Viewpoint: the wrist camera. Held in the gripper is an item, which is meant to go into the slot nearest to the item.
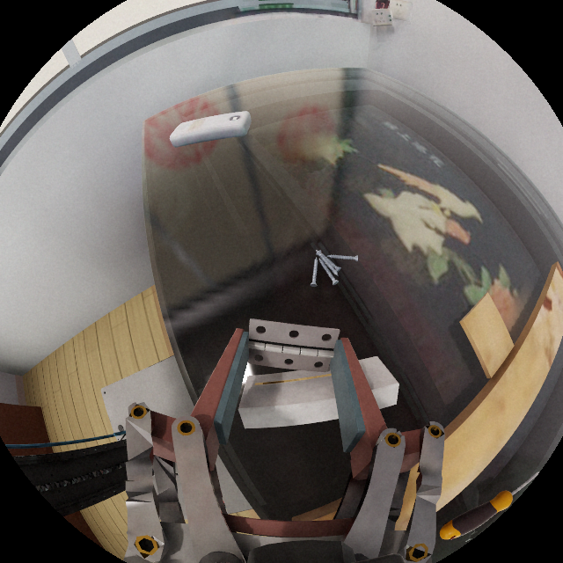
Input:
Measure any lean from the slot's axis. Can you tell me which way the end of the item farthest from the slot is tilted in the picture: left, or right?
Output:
Right
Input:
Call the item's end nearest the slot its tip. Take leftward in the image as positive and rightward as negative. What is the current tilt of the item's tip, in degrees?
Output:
14°
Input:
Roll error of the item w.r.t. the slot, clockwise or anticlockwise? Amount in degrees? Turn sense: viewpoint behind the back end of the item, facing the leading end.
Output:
clockwise, 3°
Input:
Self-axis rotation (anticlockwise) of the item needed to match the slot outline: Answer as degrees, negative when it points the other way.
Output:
+3
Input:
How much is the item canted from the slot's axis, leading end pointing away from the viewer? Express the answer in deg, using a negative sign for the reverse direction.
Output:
+15
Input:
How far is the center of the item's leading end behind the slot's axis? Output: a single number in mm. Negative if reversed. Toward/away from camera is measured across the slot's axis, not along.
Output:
+1.4
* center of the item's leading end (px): (287, 368)
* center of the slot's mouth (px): (302, 379)
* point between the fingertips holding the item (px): (291, 347)
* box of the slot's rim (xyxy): [262, 371, 341, 384]
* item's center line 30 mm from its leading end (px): (294, 329)
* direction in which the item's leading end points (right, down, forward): [-0.11, 0.91, 0.39]
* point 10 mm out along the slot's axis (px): (300, 365)
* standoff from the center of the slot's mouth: 8.7 mm
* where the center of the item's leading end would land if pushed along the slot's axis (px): (289, 379)
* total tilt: 21°
